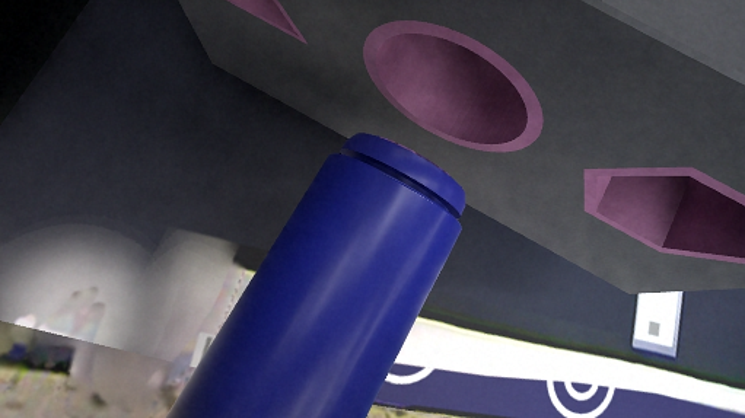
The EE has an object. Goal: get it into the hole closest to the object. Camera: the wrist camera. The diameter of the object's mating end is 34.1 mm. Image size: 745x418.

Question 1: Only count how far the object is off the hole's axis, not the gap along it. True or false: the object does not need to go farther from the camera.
True

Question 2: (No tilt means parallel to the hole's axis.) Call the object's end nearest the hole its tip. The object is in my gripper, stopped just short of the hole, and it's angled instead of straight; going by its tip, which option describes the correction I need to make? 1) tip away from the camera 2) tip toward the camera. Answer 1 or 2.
1
